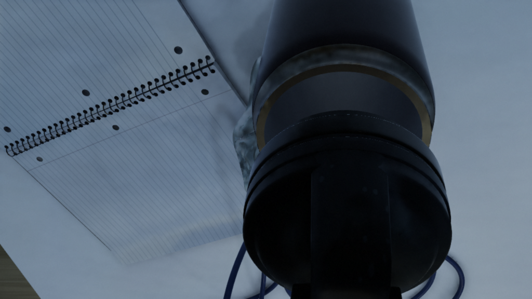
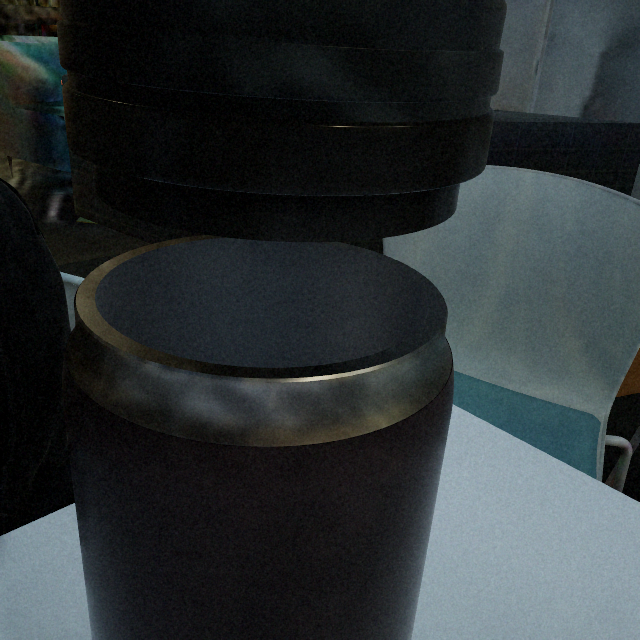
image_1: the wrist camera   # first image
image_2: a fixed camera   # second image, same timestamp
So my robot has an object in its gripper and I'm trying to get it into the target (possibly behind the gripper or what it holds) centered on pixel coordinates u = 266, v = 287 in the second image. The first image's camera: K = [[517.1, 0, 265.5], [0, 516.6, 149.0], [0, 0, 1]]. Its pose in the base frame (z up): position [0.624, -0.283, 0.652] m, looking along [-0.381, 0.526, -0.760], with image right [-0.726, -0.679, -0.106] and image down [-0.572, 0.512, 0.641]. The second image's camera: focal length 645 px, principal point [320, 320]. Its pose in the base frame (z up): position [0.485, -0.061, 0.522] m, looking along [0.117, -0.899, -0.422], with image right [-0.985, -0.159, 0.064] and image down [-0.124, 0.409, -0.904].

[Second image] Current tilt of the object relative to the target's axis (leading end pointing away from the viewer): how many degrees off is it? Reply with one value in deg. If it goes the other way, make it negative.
0
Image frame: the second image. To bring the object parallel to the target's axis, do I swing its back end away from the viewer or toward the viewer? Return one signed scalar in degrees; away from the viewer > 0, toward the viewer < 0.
0
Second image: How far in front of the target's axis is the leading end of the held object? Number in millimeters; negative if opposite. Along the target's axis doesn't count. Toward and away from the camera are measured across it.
1.9
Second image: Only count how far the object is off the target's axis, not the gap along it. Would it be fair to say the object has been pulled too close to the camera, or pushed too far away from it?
pulled
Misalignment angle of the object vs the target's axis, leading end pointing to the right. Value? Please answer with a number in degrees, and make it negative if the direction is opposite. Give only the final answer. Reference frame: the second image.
0
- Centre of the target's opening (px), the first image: [341, 138]
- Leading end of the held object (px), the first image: [343, 177]
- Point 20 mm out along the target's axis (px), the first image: [341, 168]
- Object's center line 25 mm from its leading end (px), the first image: [344, 222]
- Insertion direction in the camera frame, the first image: [0.11, -0.64, 0.76]
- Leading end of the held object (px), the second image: [280, 187]
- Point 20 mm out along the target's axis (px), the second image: [268, 196]
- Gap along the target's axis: 22.5 mm
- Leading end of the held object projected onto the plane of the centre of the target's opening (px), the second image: [276, 291]
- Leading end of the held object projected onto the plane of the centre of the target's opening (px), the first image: [343, 143]
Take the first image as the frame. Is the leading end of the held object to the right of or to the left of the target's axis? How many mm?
0.6 mm right
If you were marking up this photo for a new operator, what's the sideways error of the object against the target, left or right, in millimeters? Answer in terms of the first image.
Right, 0.6 mm
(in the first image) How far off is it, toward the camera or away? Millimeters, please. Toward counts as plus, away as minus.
-2.9 mm
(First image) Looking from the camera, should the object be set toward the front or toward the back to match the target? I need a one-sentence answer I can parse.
It should be set toward the front.
